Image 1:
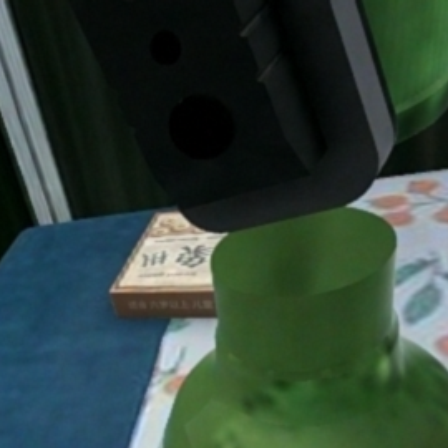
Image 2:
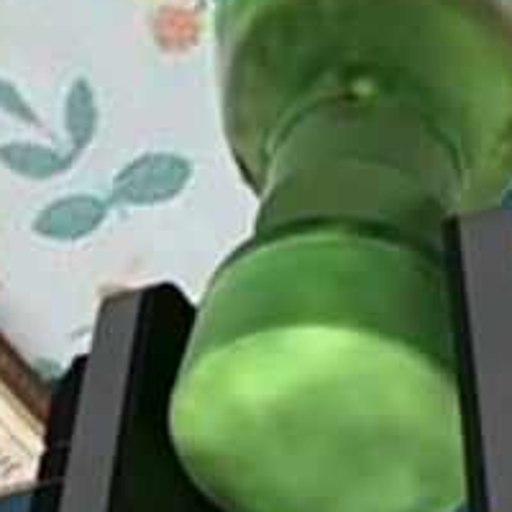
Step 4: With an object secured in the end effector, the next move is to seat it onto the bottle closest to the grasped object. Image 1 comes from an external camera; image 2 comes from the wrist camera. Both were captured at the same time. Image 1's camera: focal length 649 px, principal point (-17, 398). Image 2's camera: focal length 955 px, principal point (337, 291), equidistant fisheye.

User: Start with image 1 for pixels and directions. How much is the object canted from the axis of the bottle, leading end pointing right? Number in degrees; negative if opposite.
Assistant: -1
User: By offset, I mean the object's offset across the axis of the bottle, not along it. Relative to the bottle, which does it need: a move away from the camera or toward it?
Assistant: away
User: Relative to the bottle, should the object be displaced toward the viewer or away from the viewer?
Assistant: Away from the viewer
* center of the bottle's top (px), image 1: (297, 247)
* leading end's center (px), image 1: (307, 116)
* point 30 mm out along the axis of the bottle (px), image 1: (285, 34)
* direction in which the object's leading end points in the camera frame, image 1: [0.33, 0.72, 0.61]
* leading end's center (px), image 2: (343, 337)
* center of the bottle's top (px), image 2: (352, 248)
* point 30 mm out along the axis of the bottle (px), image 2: (322, 423)
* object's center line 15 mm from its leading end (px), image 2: (326, 439)
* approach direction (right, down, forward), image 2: [0.11, -0.62, 0.78]
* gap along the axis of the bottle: 20.6 mm
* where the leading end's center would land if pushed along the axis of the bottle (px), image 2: (361, 226)
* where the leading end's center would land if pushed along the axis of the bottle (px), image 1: (313, 255)
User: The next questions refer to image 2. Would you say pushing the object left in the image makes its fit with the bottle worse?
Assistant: No
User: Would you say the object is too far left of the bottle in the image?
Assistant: No
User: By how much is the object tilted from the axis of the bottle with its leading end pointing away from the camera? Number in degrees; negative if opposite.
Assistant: 1
